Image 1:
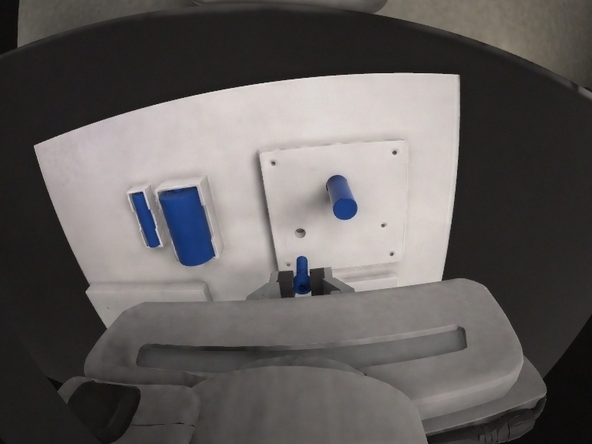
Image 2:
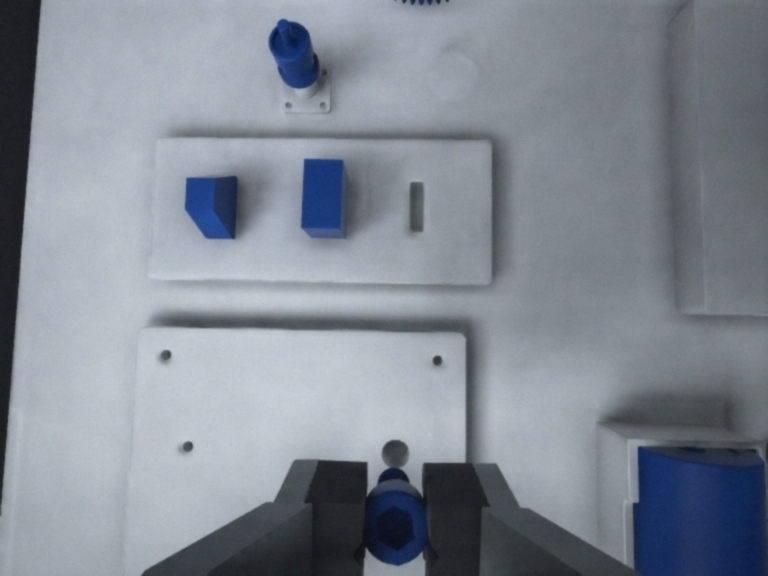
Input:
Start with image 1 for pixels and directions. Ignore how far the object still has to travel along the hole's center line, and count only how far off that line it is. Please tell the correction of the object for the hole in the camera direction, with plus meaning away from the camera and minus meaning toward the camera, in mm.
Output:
-3 mm
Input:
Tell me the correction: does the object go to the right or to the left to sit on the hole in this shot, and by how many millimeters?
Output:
To the left, 1 millimeter
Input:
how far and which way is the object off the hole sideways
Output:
1 mm right
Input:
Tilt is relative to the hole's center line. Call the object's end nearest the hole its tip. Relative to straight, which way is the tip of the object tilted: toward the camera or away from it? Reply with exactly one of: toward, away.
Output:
toward
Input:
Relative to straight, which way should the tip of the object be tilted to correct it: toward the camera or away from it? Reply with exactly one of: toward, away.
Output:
away
